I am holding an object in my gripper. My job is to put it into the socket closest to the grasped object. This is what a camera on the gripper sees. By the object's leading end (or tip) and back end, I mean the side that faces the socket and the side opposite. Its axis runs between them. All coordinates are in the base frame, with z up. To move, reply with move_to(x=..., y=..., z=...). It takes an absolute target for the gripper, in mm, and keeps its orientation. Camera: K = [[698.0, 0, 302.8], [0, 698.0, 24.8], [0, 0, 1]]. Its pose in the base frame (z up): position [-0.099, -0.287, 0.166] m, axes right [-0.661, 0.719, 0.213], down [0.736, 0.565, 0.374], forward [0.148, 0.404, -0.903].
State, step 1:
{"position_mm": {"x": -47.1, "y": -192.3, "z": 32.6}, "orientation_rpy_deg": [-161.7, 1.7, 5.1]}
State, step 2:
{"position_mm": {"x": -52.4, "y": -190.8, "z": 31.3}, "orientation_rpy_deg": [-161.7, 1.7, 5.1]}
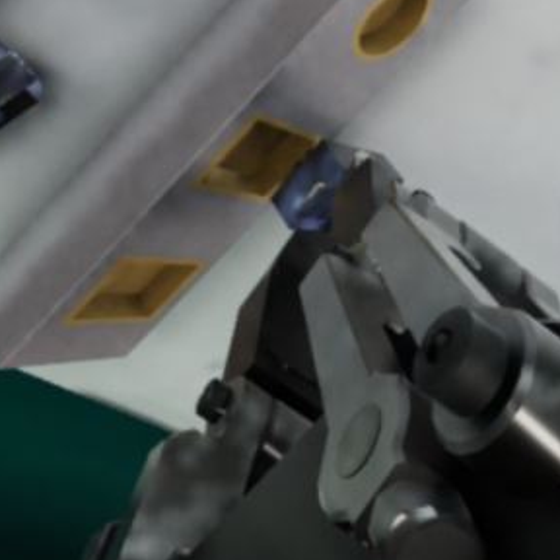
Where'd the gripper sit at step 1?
{"x": -47.1, "y": -192.3, "z": 32.6}

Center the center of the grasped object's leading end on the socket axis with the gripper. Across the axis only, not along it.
move_to(x=-43.9, y=-197.8, z=35.4)

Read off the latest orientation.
[-161.7, 1.7, 5.1]
